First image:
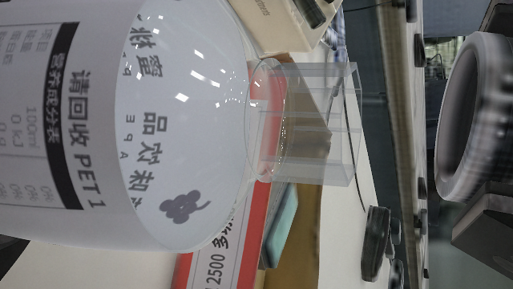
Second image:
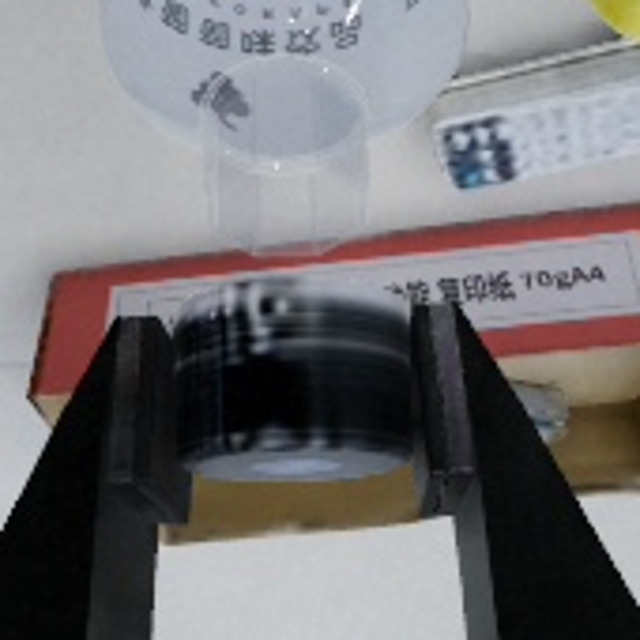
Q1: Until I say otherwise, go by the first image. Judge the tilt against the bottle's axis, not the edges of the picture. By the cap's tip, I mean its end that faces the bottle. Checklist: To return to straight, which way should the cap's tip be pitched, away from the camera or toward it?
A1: The tip should be pitched 12° away from the camera.

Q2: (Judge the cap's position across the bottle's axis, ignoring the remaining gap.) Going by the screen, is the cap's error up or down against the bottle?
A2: The error is up on the screen.

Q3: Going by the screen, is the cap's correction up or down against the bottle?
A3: The correction is down on the screen.

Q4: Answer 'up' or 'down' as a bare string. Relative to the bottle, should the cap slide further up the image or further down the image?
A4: down

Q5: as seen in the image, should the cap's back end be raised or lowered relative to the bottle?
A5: it should be raised.

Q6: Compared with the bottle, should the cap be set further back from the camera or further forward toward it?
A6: Further back

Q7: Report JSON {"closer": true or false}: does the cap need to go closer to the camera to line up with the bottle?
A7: {"closer": false}
